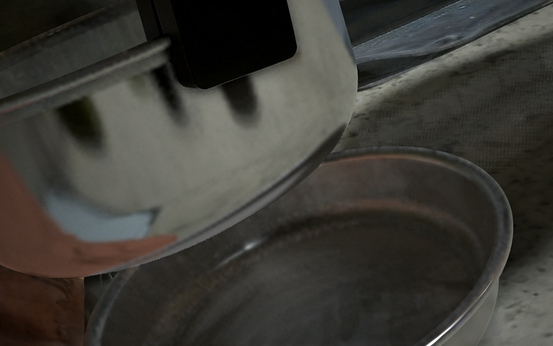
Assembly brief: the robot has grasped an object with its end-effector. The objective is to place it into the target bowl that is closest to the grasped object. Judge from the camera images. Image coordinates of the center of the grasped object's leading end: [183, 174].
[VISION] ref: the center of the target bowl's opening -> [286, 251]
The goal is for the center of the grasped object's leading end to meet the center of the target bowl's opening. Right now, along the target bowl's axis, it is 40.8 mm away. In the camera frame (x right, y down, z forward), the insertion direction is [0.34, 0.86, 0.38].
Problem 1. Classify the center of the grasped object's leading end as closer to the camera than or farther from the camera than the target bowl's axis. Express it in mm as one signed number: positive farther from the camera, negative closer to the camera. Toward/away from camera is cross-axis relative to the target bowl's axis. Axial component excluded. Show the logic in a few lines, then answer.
Lower end at [183, 174], target bowl at [286, 251]
Gap along the axis ≈ 40.8 mm
Pushed straight in, it lands at [240, 295]
Its miss has a component of 21.2 px closer to the camera
Scale that way ≈ 1.71 px/mm
Offset = 21.2 / 1.71 = 12.4 mm
Answer: -12.4
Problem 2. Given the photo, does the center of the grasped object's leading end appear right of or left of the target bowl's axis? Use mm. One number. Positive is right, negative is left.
-17.8
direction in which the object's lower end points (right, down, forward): [0.34, 0.86, 0.37]
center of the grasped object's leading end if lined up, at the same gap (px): [237, 134]
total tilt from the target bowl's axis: 1°
